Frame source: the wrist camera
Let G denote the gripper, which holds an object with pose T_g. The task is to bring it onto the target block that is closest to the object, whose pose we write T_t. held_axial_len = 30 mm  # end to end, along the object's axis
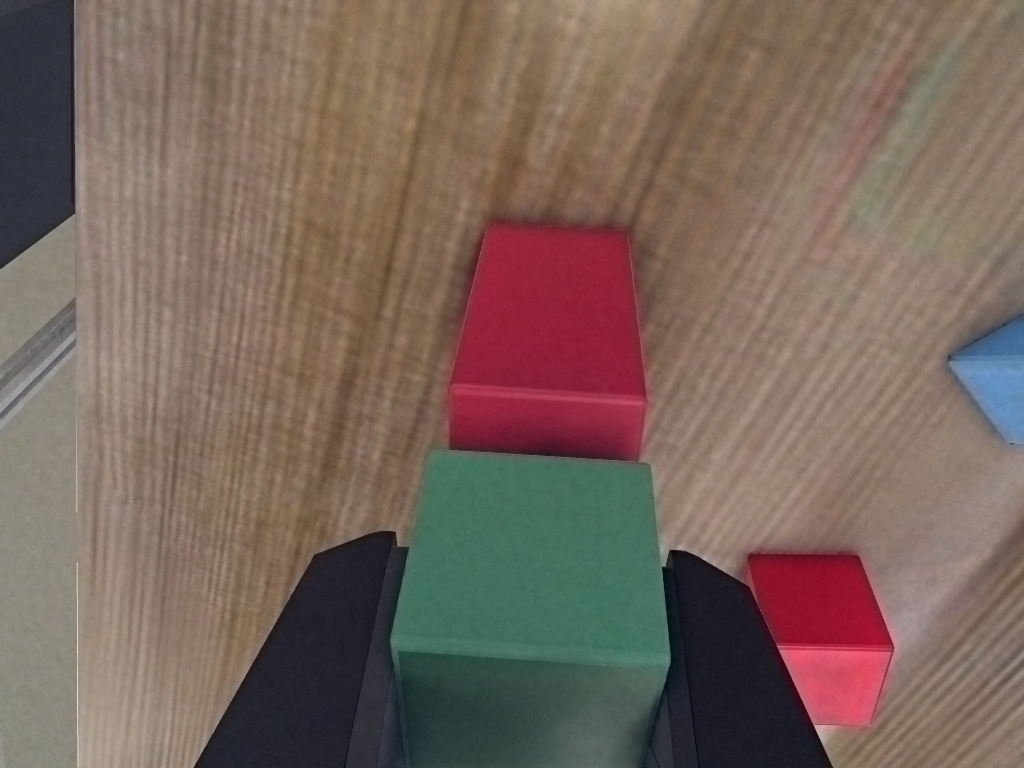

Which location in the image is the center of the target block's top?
(542, 471)

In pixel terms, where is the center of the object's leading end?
(535, 526)

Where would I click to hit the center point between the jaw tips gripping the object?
(531, 594)

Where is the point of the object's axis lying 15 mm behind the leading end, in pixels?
(530, 616)

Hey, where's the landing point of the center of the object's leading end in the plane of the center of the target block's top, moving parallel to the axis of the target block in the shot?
(538, 475)

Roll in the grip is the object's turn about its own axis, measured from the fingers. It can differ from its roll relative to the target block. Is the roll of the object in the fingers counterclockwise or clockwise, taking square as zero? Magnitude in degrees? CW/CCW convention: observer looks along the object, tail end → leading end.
1 degree counterclockwise

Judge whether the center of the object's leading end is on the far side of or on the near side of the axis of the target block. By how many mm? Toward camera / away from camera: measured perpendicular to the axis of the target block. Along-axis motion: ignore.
1 mm to the far side

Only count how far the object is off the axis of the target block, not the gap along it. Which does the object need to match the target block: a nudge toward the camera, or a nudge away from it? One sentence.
It needs a nudge toward the camera.

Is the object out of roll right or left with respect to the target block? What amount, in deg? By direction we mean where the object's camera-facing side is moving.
0 degrees

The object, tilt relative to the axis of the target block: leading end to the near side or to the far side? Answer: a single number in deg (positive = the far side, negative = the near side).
-5

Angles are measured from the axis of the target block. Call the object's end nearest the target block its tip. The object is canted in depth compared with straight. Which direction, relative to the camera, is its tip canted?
Toward the camera
